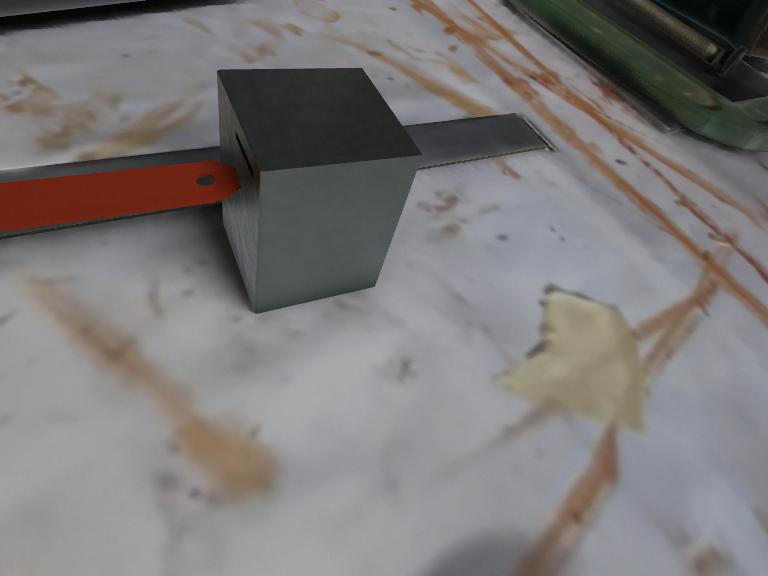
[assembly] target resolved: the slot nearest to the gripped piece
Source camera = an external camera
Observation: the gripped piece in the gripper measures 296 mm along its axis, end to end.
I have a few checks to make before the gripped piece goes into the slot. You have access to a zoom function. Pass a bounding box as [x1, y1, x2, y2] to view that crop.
[0, 0, 330, 330]
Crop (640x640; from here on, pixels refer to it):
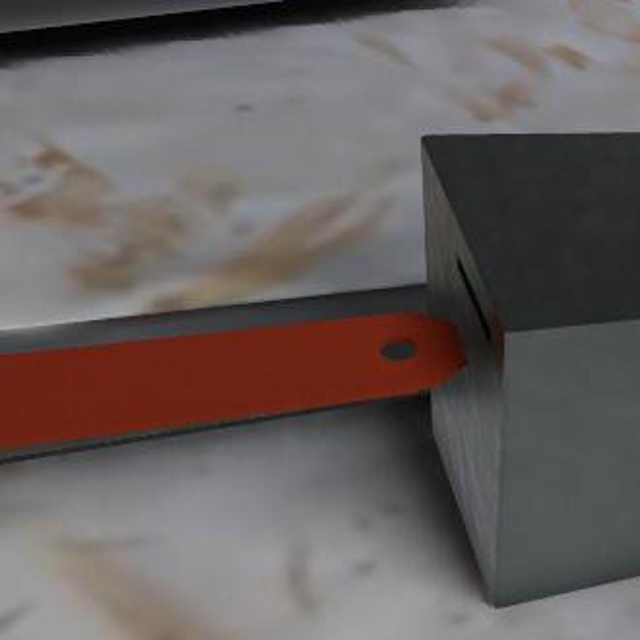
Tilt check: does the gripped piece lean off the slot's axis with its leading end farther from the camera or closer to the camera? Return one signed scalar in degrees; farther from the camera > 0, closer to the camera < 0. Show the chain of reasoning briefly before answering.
If it were straight, the gripped piece would be seen about 79° from end-on
It's seen about 84° from end-on
Its rear end leans 84 - 79 = 5° farther from the camera, so its leading end points closer to the camera
So: -5
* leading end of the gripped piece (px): (461, 343)
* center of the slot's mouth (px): (473, 299)
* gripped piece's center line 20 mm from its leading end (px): (273, 366)
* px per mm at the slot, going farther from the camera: 1.9
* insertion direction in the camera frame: [0.88, -0.21, 0.42]
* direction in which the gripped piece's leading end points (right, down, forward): [0.92, -0.20, 0.34]
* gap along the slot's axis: 1.6 mm
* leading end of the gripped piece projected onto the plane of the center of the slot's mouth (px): (475, 342)
